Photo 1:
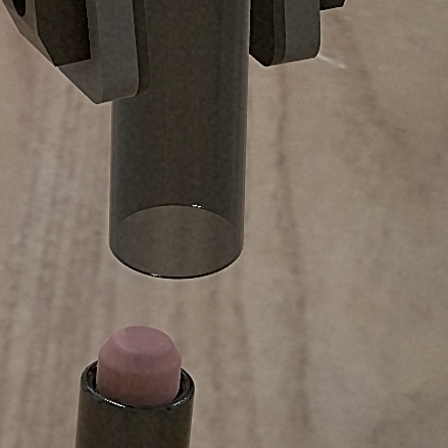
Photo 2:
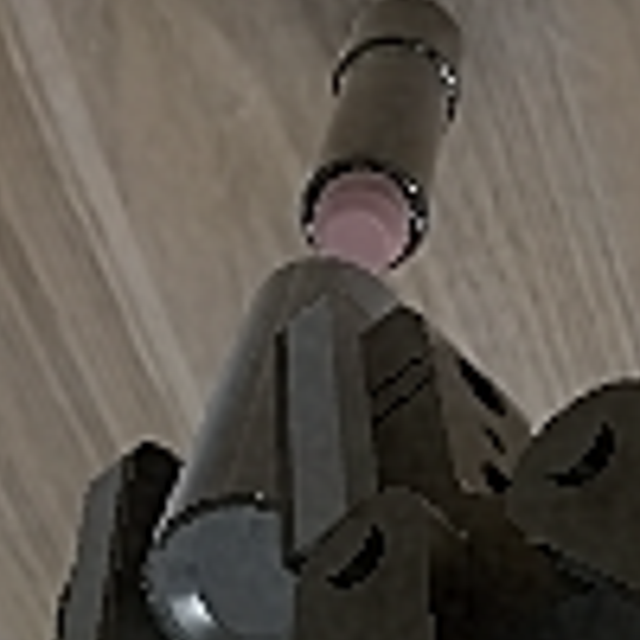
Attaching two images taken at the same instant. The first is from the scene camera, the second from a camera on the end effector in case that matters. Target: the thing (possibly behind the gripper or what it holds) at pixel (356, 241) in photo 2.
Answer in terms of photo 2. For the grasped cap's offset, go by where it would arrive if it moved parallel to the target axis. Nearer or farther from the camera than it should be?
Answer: farther
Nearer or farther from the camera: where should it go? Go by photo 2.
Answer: nearer
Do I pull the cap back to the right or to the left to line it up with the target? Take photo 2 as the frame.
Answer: right
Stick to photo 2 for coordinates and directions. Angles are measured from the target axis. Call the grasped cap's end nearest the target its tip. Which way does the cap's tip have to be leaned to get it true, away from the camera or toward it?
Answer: Toward
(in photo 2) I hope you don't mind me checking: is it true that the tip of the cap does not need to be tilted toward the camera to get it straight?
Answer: No
